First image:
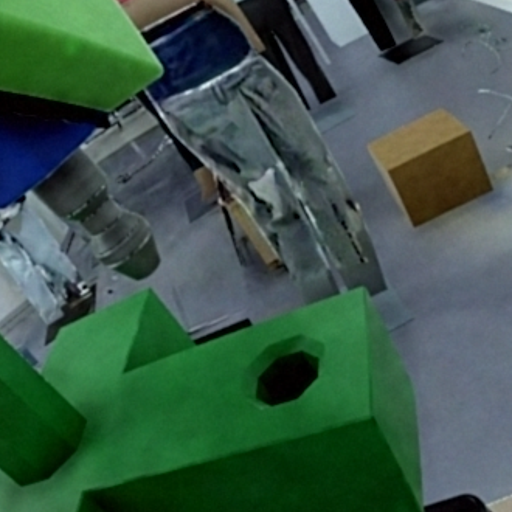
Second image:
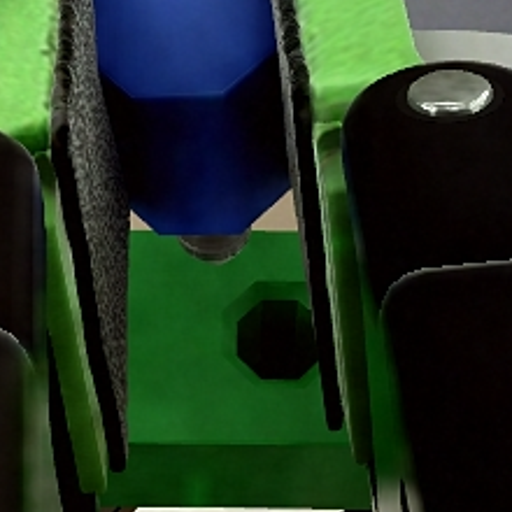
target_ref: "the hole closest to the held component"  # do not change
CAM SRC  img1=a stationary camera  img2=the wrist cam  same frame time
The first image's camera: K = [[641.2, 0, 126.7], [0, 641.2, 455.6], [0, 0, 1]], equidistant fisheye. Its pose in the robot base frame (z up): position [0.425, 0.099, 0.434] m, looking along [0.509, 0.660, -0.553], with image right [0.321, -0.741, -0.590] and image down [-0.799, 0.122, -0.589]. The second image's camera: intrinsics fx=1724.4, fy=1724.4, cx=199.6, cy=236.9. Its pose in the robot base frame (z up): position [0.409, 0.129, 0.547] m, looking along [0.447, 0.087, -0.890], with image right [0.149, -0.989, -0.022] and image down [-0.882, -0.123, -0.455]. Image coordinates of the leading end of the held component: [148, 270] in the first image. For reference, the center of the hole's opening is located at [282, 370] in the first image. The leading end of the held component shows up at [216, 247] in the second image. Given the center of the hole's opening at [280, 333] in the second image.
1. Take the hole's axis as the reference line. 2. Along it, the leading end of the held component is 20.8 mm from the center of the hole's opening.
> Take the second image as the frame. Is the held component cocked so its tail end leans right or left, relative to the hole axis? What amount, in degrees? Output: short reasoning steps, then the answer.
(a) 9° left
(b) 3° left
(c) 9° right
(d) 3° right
Bottom at [216, 247]
30 mm back along its center line: [189, 66]
If it were straight, that would be at [211, 71]
The difference has a component of 22.0 px left
At about 13.06 px/mm, that's 22.0 / 13.06 = 1.7 mm
Its tail end leans asin(1.7 / 30) = 3° that way, so its bottom points right
Answer: b
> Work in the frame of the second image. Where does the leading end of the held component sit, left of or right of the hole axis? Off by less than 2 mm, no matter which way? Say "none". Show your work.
Bottom at [216, 247], hole at [280, 333]
Gap along the axis ≈ 20.8 mm
Pushed straight in, it lands at [219, 338]
Its miss has a component of 61.1 px left
Scale that way ≈ 9.74 px/mm
Offset = 61.1 / 9.74 = 6.3 mm
Answer: Left
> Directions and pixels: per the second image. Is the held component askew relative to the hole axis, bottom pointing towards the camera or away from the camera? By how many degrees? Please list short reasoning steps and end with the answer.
If it were straight, the held component would be seen about 27° from end-on
It's seen about 28° from end-on
Its tail end leans 28 - 27 = 1° away from the camera, so its bottom points towards the camera
Answer: Towards, 1°
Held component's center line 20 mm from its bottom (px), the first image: [31, 141]
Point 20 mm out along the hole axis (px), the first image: [198, 251]
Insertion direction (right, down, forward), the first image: [0.59, 0.59, 0.55]
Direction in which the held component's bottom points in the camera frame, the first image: [0.63, 0.59, 0.51]
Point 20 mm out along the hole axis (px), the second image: [284, 245]
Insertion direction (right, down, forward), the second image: [0.02, 0.46, 0.89]
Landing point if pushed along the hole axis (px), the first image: [239, 387]
